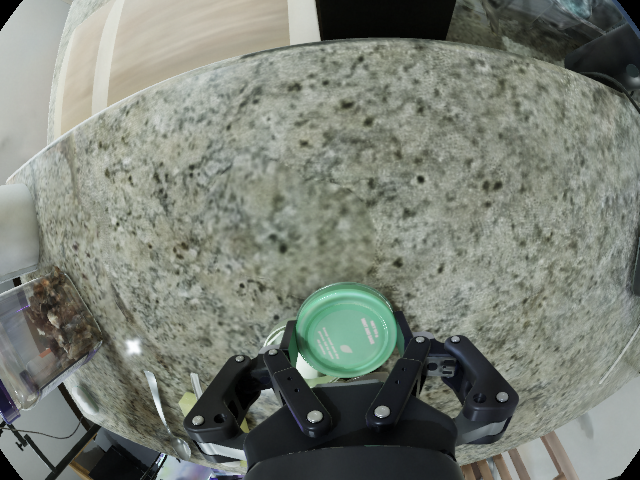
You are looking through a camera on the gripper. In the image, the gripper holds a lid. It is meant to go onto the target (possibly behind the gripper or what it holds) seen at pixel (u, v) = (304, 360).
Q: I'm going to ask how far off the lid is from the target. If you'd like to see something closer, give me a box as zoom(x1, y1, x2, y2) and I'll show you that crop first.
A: zoom(250, 190, 520, 460)
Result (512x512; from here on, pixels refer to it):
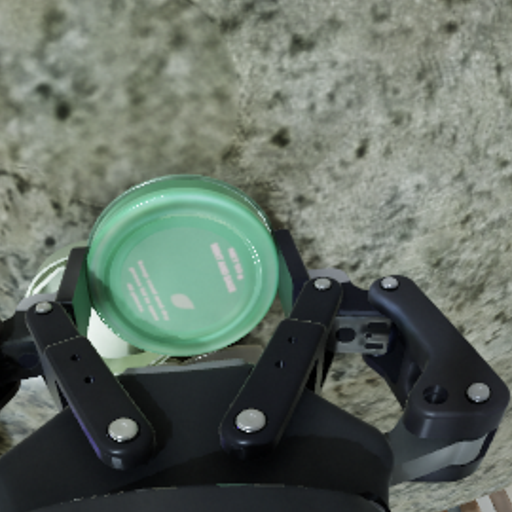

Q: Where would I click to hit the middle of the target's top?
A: (102,323)

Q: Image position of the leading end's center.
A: (182,263)

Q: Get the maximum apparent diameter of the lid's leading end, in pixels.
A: 192 px

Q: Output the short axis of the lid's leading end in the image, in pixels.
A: 164 px

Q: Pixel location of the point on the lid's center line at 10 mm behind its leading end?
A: (182,277)

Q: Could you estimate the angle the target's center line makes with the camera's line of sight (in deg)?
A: 39°

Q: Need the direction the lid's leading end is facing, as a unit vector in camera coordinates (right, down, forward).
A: [0.07, -0.18, 0.98]

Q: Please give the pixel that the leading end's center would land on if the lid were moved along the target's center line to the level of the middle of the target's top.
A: (182,259)

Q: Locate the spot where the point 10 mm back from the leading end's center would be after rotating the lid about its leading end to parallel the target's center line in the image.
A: (182,277)

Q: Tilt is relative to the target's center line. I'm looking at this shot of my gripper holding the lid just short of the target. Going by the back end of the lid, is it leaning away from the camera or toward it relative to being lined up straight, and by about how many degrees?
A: Toward the camera, 2°

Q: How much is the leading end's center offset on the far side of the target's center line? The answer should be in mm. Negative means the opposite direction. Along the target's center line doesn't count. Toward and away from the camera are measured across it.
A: -35.5

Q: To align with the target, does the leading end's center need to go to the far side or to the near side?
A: far side
